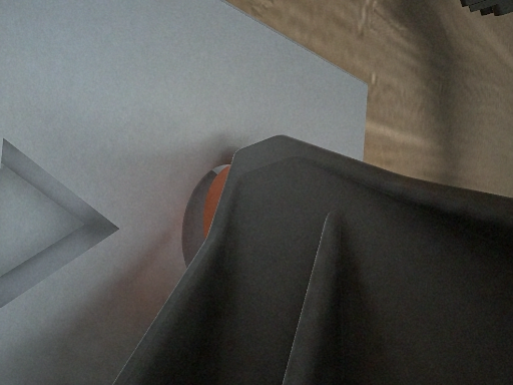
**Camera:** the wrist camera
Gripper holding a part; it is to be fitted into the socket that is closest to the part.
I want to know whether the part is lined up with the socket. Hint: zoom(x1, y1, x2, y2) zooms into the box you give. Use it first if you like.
zoom(60, 120, 320, 380)
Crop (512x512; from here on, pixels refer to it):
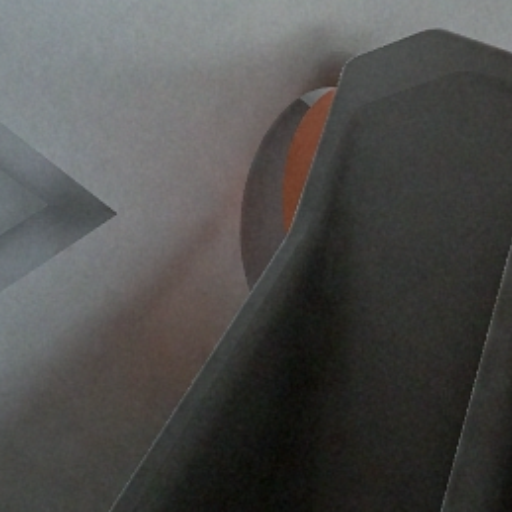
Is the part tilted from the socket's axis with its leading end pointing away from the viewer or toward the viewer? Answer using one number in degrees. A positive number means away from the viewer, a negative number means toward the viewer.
1
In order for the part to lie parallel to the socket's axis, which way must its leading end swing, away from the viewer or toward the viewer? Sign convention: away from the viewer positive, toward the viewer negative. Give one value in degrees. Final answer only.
-1
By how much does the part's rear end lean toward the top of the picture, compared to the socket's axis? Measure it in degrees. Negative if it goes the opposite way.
3
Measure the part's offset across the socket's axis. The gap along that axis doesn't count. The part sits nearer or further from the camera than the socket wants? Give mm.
Further, 1.4 mm.
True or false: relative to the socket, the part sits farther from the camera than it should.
True
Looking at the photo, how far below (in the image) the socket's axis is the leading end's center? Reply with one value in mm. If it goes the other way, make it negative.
-2.9
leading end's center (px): (359, 195)
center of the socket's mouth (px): (331, 216)
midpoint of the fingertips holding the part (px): (453, 123)
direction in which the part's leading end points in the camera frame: [-0.80, 0.02, 0.60]
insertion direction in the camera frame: [-0.81, -0.04, 0.59]
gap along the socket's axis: 2.8 mm
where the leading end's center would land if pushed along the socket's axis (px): (341, 194)
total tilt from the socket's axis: 4 degrees
